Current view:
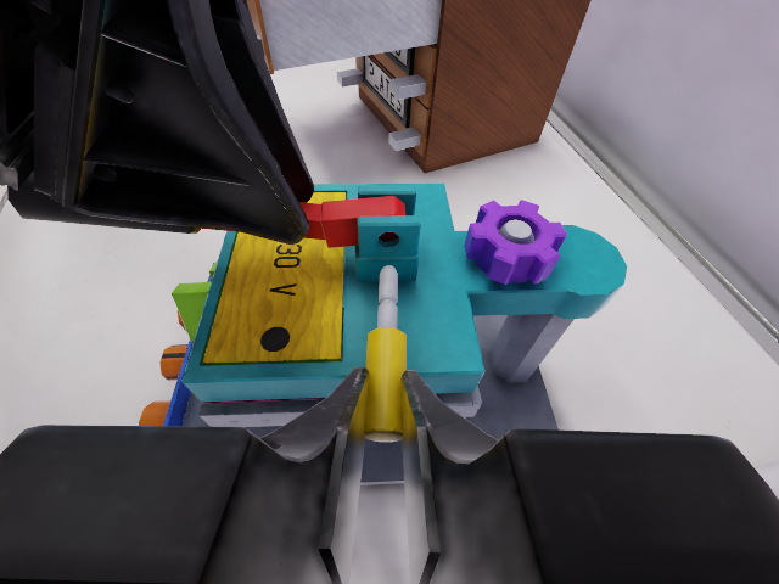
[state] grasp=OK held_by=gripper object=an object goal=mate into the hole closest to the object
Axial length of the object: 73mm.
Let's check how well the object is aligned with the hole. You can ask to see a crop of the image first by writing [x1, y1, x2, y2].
[300, 210, 430, 340]
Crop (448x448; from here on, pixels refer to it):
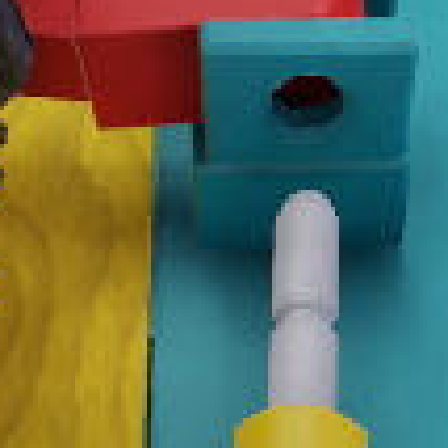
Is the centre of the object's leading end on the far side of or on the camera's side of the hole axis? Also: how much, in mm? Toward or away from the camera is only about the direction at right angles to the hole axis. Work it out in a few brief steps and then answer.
Leading end at (308, 201), hole at (308, 109)
Gap along the axis ≈ 12.0 mm
Pushed straight in, it lands at (305, 133)
Its miss has a component of 23.8 px away from the camera
Scale that way ≈ 5.21 px/mm
Offset = 23.8 / 5.21 = 4.6 mm
Answer: 4.6 mm to the far side
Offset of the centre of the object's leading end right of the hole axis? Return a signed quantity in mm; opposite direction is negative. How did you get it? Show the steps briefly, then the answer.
Leading end at (308, 201), hole at (308, 109)
Gap along the axis ≈ 12.0 mm
Pushed straight in, it lands at (305, 133)
Its miss has a component of 4.4 px left
Scale that way ≈ 7.42 px/mm
Offset = 4.4 / 7.42 = 0.6 mm
Answer: -0.6
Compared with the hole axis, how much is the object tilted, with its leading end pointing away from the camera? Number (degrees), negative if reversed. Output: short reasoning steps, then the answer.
Leading end at (308, 201)
30 mm back along its center line: (302, 405)
If it were straight, that would be at (316, 399)
The difference has a component of 6.4 px away from the camera
At about 4.51 px/mm, that's 6.4 / 4.51 = 1.4 mm
Its rear end leans asin(1.4 / 30) = 3° that way, so its leading end points towards the camera
Answer: -3
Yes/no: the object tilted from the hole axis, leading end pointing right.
yes
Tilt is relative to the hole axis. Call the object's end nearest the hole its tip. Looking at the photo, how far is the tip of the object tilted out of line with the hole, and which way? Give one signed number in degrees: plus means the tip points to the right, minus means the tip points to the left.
3°
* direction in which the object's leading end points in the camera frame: [0.02, -0.83, 0.56]
